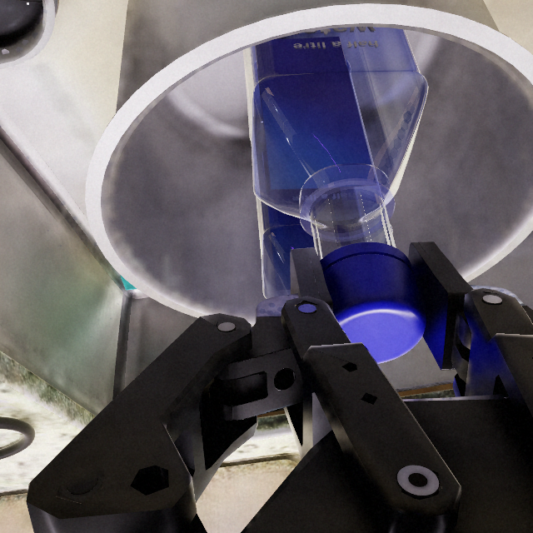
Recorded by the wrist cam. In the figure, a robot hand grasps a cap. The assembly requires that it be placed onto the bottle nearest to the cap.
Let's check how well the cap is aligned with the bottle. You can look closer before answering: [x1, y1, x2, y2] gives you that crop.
[260, 200, 470, 410]
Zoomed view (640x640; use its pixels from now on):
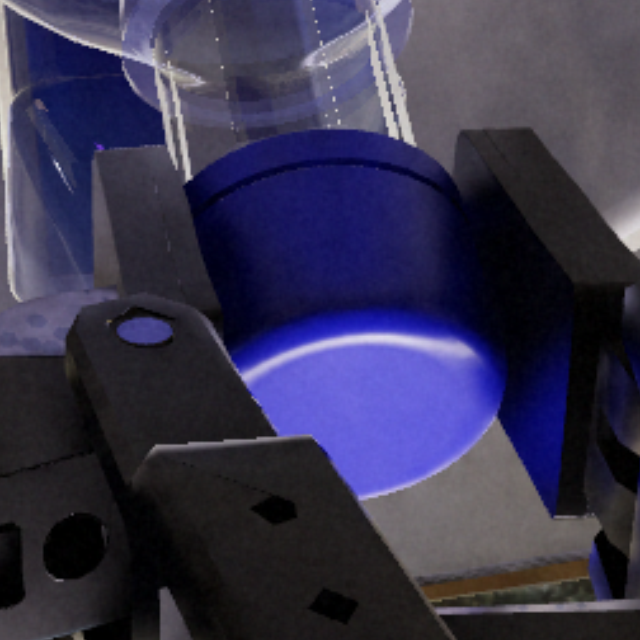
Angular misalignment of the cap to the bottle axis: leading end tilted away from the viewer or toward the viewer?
Away
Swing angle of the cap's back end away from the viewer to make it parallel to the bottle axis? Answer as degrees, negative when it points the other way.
+10
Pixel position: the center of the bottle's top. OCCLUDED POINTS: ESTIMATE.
(298, 199)
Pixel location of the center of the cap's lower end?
(307, 242)
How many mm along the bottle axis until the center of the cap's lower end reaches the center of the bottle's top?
5.3 mm
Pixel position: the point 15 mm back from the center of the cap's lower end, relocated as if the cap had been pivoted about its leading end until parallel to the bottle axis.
(333, 373)
